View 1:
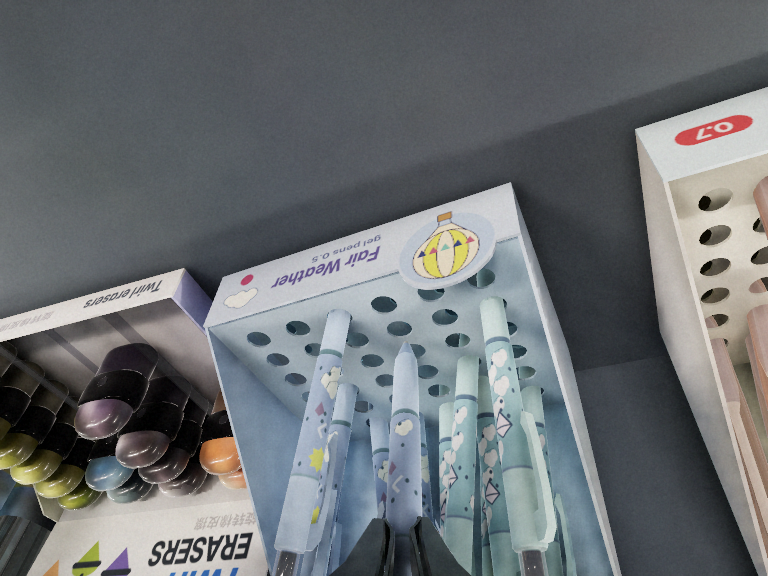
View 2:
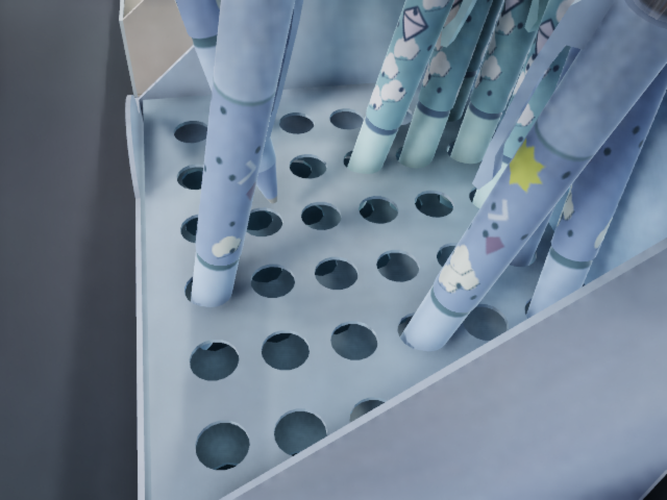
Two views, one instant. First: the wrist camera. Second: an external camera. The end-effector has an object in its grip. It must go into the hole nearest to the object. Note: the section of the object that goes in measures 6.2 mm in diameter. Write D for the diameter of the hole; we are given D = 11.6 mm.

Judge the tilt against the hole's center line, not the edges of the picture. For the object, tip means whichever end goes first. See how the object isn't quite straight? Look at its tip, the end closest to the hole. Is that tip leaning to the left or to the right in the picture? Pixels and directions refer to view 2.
Right
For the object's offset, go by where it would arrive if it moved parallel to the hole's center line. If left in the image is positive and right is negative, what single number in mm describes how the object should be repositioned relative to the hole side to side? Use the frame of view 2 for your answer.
+3.4 mm
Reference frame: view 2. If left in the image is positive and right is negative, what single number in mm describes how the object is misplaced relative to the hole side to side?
-3.4 mm
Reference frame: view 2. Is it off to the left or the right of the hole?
right
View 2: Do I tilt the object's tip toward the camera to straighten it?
No.
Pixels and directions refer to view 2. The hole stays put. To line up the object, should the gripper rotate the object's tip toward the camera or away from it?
Rotate the tip 5° away from the camera.
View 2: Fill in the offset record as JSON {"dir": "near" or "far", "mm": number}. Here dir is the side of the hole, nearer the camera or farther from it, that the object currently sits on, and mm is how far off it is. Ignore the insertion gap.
{"dir": "far", "mm": 2.3}
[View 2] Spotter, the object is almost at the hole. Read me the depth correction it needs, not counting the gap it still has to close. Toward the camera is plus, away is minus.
+2.3 mm
